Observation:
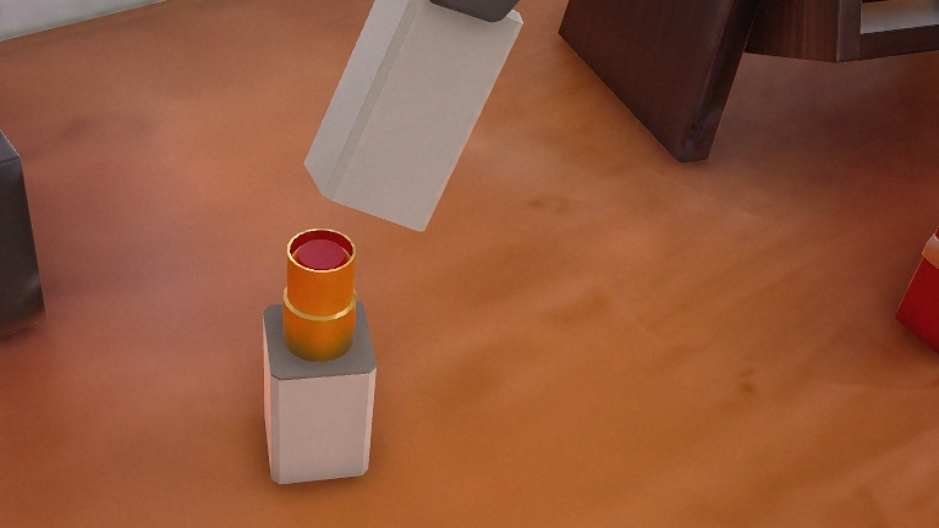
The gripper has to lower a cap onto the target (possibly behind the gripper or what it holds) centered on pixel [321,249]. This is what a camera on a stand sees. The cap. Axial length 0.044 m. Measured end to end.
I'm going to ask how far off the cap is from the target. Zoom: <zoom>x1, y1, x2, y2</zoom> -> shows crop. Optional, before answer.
<zoom>170, 0, 560, 390</zoom>
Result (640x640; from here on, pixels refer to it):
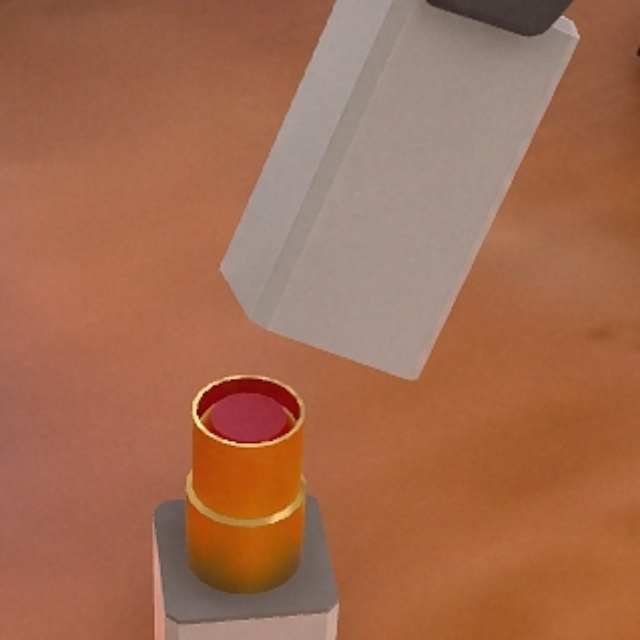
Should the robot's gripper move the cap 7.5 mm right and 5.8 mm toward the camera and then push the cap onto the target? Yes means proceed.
No. That move goes the wrong way. Swing the cap's top 21° left and 23° toward the camera, pivoting on its leading end. Move the cap 7.5 mm left and 5.8 mm toward the camera. Then push it straight on.
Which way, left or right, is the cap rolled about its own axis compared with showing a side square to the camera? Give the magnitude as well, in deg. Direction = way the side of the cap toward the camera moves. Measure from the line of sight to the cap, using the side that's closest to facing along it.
right, 21°
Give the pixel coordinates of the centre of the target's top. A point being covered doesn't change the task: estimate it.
(248,410)
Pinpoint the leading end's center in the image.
(317,322)
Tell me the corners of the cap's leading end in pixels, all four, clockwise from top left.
(216,263), (373,321), (421,384), (252,325)
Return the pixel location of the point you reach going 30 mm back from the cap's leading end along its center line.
(424,88)
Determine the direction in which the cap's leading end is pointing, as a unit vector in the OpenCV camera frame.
[-0.43, 0.87, 0.24]
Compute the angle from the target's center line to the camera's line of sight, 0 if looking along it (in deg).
50°
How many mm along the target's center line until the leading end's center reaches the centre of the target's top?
9.0 mm
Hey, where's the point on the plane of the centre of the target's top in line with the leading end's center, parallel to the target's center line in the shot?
(313,382)
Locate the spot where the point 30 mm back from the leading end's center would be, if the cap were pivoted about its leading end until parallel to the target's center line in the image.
(331,98)
